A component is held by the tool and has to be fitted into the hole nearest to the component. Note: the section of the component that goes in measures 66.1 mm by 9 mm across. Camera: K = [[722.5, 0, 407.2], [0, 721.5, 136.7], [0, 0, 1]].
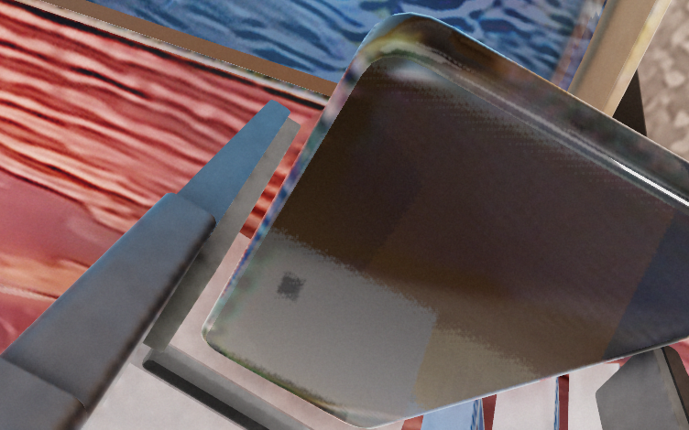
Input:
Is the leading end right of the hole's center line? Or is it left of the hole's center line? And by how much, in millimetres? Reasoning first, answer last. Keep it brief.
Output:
Leading end at (285, 376), hole at (234, 402)
Gap along the axis ≈ 22.0 mm
Pushed straight in, it lands at (266, 394)
Its miss has a component of 31.1 px right
Scale that way ≈ 2.85 px/mm
Offset = 31.1 / 2.85 = 10.9 mm
Final answer: right, 10.9 mm
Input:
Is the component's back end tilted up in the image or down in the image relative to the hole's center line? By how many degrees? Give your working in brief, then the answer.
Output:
Leading end at (285, 376)
50 mm back along its center line: (340, 337)
If it were straight, that would be at (340, 324)
The difference has a component of 12.3 px down in the image
At about 3.49 px/mm, that's 12.3 / 3.49 = 3.5 mm
Its back end leans asin(3.5 / 50) = 4° that way, so its leading end points up in the image
Final answer: down, 4 degrees
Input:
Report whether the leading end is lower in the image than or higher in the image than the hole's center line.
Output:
higher
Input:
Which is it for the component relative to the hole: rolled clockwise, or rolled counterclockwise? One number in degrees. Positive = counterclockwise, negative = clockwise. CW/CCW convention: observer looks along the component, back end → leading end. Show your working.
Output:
Across its leading end, its midline runs from (213, 336) to (355, 415)
Matched to the hole, that would run from (215, 333) to (354, 419)
So it's rolled about 3° counterclockwise
Final answer: 3
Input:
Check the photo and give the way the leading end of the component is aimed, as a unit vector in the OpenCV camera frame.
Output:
[-0.43, 0.47, 0.77]
